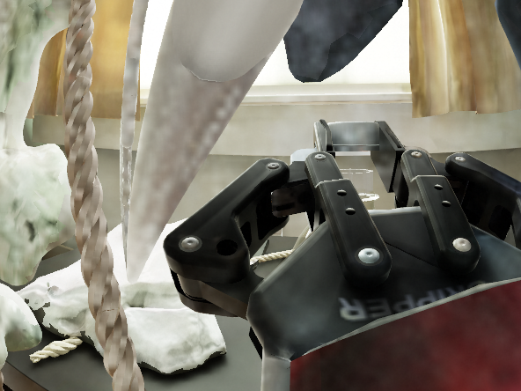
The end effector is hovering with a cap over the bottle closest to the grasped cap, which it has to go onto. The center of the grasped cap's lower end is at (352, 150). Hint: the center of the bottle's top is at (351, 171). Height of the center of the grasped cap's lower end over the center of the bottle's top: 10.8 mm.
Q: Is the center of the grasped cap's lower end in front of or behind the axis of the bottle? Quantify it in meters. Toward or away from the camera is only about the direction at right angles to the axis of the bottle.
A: Can't tell exactly from this view: somewhere between 0.0110 m in front and 0.0090 m behind. A closer look or another angle would help.
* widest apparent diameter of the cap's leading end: 55 px
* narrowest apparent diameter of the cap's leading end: 2 px
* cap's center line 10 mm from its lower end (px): (351, 131)
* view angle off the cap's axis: 88°
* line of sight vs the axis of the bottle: 84°
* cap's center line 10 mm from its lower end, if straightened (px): (352, 131)
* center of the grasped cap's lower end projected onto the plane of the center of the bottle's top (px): (351, 171)
